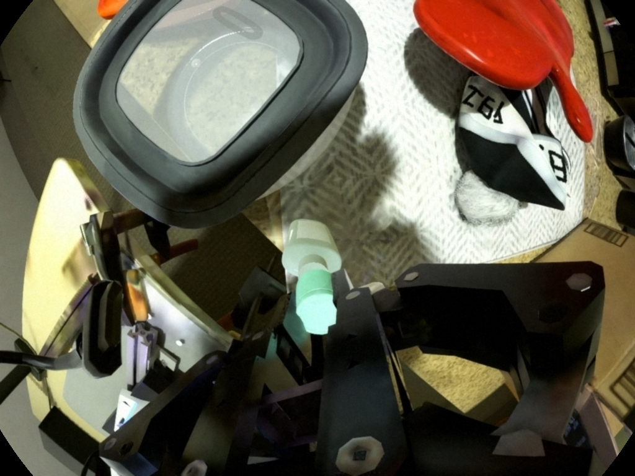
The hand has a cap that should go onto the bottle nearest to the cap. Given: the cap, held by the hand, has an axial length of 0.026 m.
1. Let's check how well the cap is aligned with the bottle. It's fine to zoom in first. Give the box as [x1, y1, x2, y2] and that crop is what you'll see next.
[270, 240, 370, 340]
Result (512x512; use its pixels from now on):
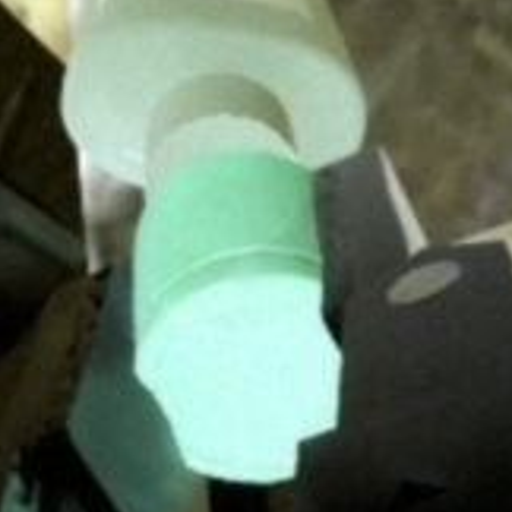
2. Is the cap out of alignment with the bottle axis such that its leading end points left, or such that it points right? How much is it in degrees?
left, 1°
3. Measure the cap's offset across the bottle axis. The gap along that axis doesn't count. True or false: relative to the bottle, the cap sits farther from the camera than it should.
True
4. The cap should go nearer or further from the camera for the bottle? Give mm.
Nearer, 2.6 mm.
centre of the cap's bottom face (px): [242, 247]
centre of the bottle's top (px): [223, 188]
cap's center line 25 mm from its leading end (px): [262, 382]
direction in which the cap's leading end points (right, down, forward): [-0.07, -0.30, 0.95]
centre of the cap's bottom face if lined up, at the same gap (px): [226, 226]
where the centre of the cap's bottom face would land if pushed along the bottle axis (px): [238, 208]
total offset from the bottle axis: 3.0 mm
